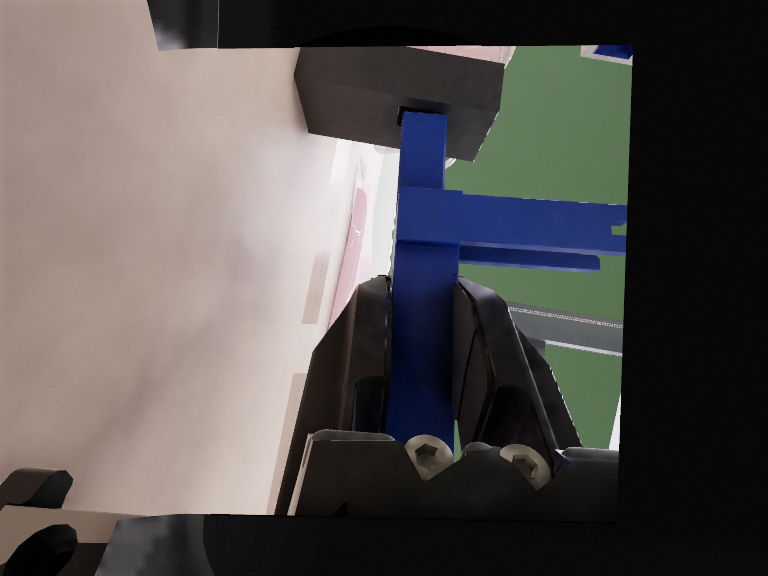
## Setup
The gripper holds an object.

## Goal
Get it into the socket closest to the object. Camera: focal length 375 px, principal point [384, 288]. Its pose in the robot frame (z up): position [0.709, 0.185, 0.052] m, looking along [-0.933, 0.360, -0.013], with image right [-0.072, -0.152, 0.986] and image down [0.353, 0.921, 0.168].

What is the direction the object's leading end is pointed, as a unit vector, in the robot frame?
[-0.56, -0.82, -0.10]
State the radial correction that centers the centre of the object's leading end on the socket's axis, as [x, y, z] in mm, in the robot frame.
[-3.5, 2.3, -1.7]
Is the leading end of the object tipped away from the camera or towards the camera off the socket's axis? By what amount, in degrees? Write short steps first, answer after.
Leading end at [423, 121]
50 mm back along its center line: [417, 233]
If it were straight, that would be at [405, 233]
The difference has a component of 0.9 px towards the camera
At about 0.93 px/mm, that's 0.9 / 0.93 = 1.0 mm
Its tail end leans asin(1.0 / 50) = 1° that way, so its leading end points away from the camera
Answer: Away, 1 degree
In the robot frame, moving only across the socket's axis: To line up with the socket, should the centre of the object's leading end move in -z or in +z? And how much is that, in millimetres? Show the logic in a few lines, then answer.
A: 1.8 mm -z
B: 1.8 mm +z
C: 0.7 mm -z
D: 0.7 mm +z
Move right ≈ -1.8 mm, along [0.01, -0.01, 1.00]
Move away from the camera ≈ 4.1 mm, along [-0.84, 0.55, 0.01]
z: -1.8 × 1.0 + 4.1 × 0.01 = -1.8 mm
Answer: A
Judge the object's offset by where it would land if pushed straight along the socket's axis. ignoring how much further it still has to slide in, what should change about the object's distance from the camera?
make it farther
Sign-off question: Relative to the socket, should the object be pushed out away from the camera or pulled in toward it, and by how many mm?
Out away from the camera, 4.1 mm
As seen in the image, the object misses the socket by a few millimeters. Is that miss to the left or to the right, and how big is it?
To the right, 1.8 mm
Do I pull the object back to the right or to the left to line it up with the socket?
left
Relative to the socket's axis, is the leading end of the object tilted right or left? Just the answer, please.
Left
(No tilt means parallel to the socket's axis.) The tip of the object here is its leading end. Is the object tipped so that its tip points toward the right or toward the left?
Its tip points toward the left.
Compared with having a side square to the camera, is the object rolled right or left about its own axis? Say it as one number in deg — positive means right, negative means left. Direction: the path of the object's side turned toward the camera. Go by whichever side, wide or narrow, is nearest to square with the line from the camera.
4
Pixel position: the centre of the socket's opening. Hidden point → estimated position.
[419, 119]
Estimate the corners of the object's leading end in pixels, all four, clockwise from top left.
[402, 109], [447, 112], [442, 131], [401, 128]
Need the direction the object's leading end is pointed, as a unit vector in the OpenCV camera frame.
[0.07, -0.97, 0.23]
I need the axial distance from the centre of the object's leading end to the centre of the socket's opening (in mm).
3.5 mm
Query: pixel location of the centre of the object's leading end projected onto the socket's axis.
[418, 126]
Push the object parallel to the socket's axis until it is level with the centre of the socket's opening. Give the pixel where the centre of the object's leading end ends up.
[424, 113]
